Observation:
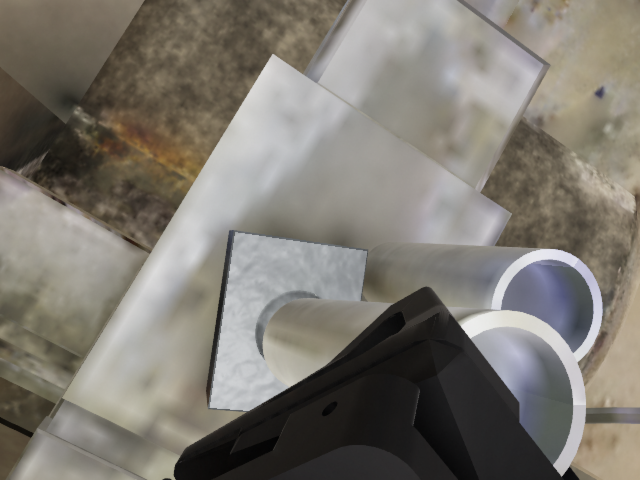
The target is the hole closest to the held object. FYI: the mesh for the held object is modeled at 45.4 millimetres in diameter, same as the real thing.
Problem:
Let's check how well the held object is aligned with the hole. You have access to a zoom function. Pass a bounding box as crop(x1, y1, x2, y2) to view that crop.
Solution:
crop(200, 250, 390, 440)
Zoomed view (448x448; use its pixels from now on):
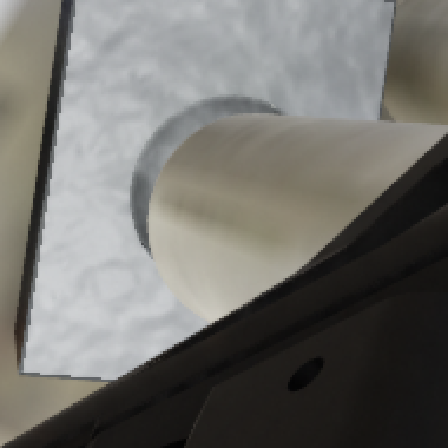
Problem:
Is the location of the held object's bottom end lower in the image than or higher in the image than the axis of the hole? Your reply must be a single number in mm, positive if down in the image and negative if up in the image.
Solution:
0.7
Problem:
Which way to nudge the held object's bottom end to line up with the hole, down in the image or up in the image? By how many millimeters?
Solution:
Up, 0.7 mm
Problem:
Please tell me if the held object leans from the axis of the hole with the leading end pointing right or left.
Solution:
Left
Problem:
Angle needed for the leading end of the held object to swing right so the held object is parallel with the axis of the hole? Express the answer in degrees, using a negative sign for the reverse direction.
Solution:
5
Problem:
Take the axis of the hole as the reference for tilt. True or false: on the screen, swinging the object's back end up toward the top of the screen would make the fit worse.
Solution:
True
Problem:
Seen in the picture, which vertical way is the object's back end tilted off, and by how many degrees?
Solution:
Up, 5°
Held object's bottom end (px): [251, 220]
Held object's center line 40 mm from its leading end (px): [312, 239]
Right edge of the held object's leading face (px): [351, 214]
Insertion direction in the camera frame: [-0.22, -0.01, 0.98]
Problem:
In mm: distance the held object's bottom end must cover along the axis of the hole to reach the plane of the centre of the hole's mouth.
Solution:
Unclear when looking along the axis: roughly 16 to 49 mm. A side view would settle it.
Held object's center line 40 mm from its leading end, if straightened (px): [293, 259]
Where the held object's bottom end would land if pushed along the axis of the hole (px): [227, 196]
